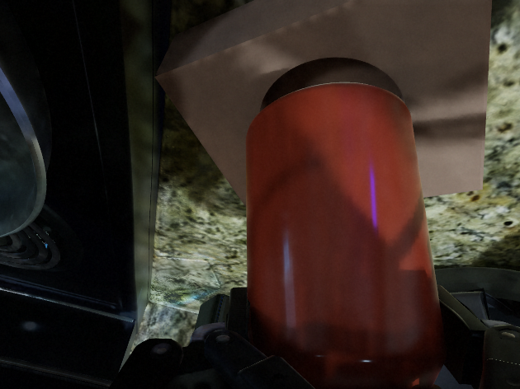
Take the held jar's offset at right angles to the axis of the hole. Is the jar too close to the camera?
Yes.

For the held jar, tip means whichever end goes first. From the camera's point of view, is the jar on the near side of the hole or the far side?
The near side.

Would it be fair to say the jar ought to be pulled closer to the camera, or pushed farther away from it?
pushed

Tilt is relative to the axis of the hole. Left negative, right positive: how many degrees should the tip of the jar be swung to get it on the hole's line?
7.8°

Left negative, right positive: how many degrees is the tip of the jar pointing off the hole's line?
-7.8°

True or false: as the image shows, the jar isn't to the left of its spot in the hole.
False

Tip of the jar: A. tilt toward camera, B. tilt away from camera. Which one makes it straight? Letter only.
B

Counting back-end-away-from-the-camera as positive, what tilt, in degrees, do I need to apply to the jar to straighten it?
-17.8 degrees

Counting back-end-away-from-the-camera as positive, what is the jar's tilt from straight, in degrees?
17.8 degrees
